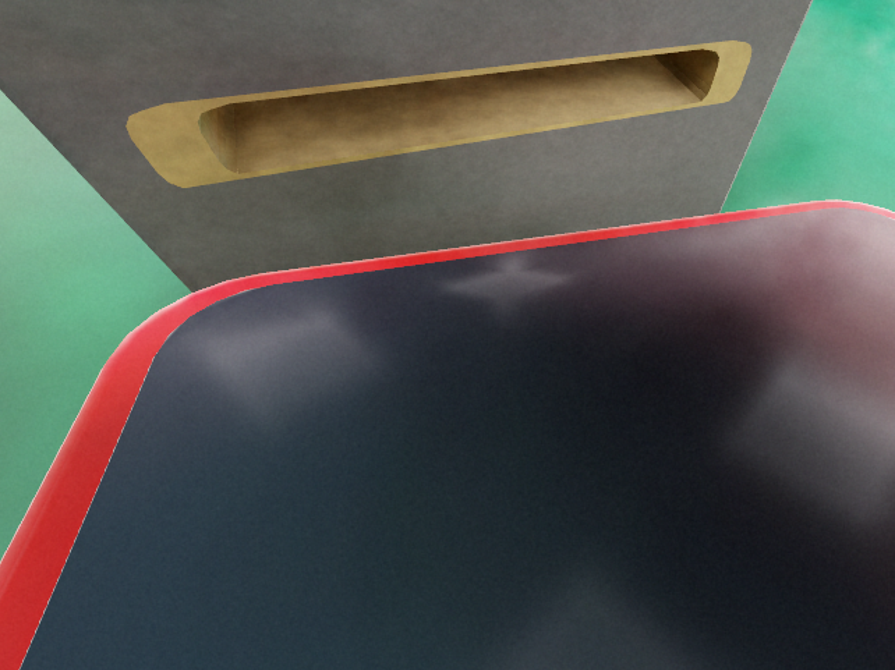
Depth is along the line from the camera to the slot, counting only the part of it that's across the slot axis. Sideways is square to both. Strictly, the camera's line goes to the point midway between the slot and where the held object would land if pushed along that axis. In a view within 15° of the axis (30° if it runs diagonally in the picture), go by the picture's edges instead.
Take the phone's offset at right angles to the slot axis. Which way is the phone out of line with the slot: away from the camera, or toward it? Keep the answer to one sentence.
It is out of line toward the camera.

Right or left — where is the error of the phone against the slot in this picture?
Left

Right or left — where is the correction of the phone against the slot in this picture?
Right

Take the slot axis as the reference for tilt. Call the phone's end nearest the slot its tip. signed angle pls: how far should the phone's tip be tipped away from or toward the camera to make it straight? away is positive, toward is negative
-12°

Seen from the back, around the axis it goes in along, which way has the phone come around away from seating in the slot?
Clockwise

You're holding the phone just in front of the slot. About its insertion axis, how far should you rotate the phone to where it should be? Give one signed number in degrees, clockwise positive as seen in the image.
-2°
